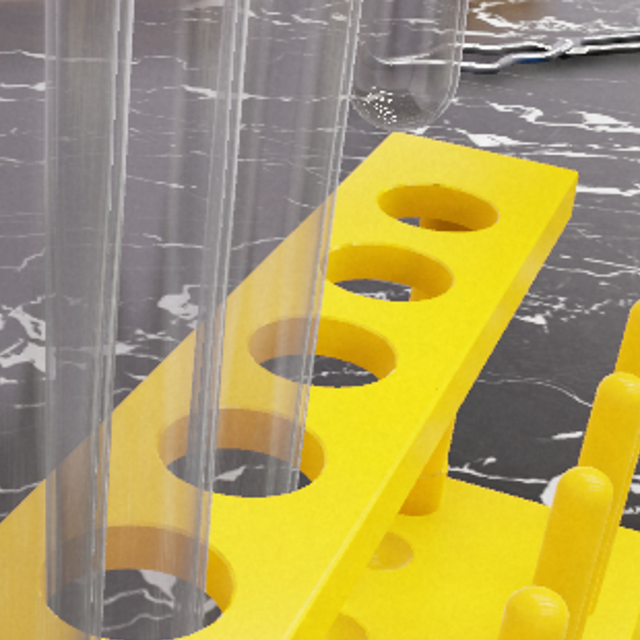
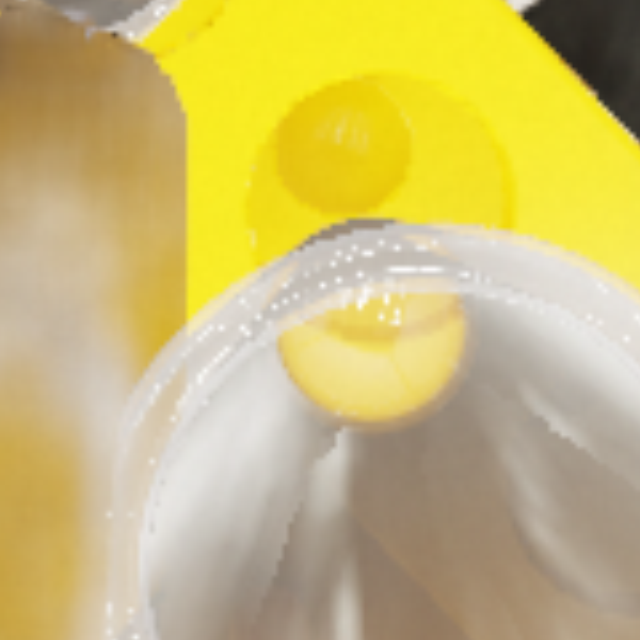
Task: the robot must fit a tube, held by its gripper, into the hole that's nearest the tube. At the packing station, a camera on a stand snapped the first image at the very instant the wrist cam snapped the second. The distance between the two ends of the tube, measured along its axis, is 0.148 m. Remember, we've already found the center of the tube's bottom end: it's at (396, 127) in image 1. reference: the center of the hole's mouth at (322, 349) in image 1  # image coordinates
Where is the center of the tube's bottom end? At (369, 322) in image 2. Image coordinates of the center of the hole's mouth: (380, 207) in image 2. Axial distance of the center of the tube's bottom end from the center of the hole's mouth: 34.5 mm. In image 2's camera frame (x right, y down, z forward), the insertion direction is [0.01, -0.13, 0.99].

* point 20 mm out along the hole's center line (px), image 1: (339, 223)
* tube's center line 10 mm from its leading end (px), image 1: (403, 55)
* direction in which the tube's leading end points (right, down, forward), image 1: [-0.03, 0.79, 0.61]
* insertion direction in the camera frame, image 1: [-0.09, 0.83, 0.55]
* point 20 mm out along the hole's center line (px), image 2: (394, 229)
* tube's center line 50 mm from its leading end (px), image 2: (377, 356)
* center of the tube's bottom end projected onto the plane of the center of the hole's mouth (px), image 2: (349, 271)
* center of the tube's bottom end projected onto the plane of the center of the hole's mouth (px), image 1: (361, 353)
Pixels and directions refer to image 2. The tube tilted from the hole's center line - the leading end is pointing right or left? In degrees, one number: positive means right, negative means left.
2
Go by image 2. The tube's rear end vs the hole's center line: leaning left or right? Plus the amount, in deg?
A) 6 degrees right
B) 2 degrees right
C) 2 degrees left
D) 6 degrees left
C
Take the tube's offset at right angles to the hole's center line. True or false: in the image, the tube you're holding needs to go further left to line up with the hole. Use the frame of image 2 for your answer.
False
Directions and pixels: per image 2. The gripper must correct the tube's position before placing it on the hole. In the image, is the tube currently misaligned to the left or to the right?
To the left
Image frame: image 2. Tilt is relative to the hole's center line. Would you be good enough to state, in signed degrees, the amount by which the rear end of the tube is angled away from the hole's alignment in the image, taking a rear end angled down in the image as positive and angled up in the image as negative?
-5°
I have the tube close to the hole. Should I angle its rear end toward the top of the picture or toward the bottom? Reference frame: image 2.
Bottom
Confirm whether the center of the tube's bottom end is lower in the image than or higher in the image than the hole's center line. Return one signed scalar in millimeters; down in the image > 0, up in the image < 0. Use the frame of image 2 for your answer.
5.3
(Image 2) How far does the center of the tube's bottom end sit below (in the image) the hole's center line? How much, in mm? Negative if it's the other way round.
5.3
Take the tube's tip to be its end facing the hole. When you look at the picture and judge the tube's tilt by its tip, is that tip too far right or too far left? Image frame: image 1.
The tip is too far right.
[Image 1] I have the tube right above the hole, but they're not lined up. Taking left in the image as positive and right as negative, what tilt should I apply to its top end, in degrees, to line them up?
-3°
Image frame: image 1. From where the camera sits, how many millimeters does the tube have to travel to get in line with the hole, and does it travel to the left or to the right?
5.9 mm, to the left
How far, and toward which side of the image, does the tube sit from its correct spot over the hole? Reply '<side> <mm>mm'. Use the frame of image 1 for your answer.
right 5.9mm
